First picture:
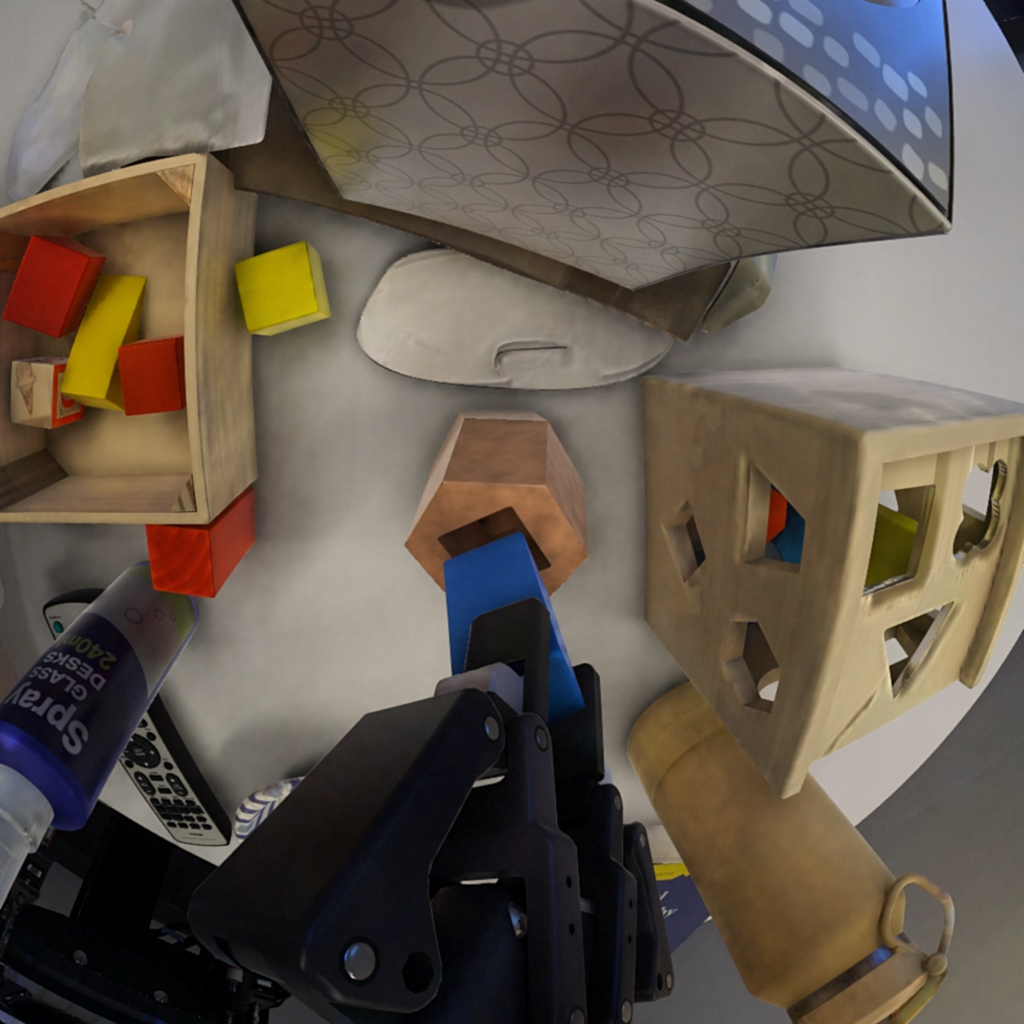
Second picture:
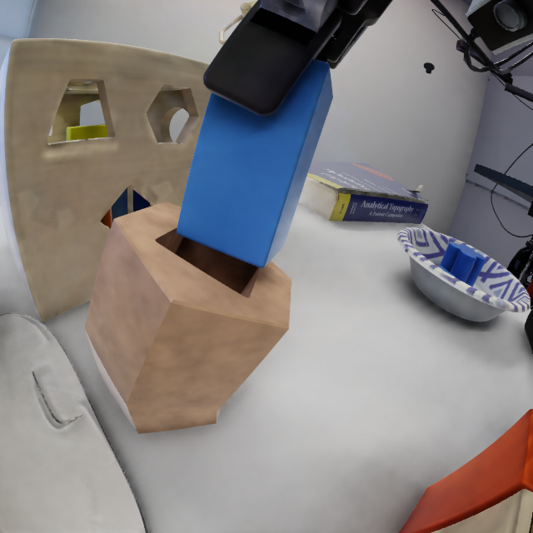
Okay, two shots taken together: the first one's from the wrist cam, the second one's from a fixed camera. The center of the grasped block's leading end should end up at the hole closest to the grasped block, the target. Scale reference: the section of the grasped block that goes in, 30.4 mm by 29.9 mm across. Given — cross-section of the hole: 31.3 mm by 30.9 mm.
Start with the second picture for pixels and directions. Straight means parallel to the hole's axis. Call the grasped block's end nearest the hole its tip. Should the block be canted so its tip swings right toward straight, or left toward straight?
Left

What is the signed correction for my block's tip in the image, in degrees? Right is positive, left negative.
-14°

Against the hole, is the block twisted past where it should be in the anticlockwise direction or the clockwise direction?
clockwise

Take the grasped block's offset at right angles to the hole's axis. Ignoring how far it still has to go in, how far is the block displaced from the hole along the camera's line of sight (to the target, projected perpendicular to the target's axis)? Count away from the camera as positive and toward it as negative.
+7 mm

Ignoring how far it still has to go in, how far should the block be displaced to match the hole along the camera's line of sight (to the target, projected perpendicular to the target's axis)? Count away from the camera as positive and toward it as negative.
-7 mm

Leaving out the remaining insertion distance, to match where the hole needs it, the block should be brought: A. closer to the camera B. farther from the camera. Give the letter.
A

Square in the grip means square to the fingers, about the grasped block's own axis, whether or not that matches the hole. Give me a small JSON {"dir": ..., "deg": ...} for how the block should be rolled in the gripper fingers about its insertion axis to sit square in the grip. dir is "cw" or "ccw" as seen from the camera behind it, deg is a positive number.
{"dir": "ccw", "deg": 10}

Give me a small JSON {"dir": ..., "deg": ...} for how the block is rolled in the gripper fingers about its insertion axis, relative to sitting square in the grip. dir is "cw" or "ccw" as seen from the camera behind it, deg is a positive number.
{"dir": "cw", "deg": 10}

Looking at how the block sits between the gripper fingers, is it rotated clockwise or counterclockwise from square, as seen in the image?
Clockwise

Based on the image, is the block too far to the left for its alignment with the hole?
No

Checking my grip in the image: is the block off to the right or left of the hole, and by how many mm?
Right, 4 mm
